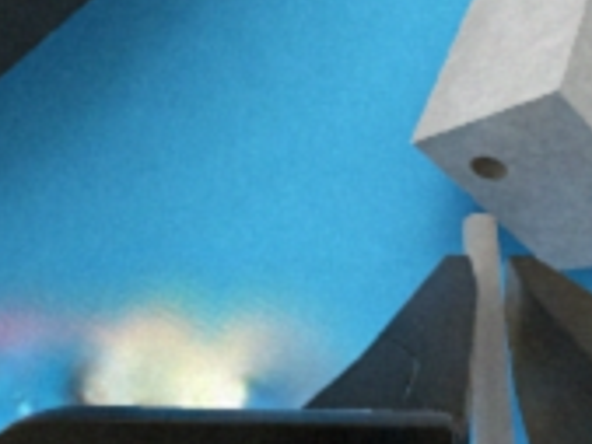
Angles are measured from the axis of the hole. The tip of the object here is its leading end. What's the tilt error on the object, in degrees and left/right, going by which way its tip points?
19° left
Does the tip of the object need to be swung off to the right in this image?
Yes.
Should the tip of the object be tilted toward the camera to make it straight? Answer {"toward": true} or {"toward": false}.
{"toward": true}
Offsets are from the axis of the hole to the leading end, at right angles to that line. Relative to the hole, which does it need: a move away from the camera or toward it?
toward
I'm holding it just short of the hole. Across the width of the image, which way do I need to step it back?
To the left.
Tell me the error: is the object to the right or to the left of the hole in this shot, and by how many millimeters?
To the right, 1.5 millimeters
